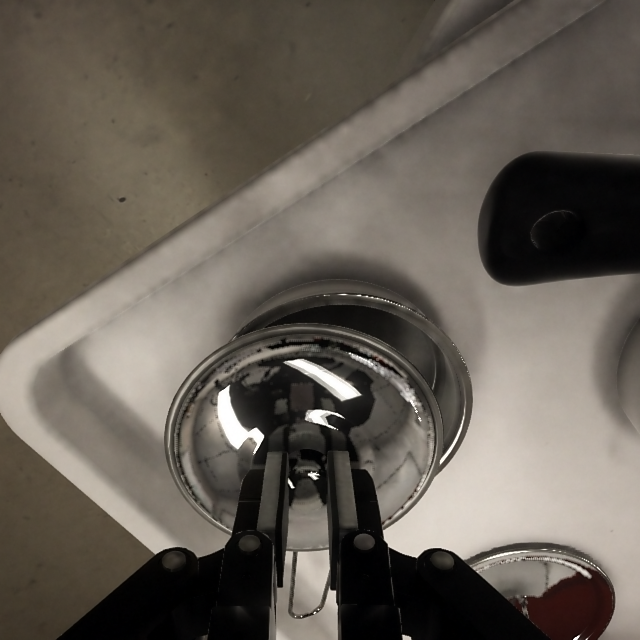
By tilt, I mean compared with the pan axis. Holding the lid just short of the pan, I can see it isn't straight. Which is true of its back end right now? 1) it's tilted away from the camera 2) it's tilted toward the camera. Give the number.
2
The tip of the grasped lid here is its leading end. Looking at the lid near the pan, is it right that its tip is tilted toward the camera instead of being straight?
No
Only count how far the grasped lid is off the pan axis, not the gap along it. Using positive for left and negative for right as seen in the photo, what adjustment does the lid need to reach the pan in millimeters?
-12.3 mm
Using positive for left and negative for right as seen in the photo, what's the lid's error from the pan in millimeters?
+12.3 mm
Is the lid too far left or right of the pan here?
left
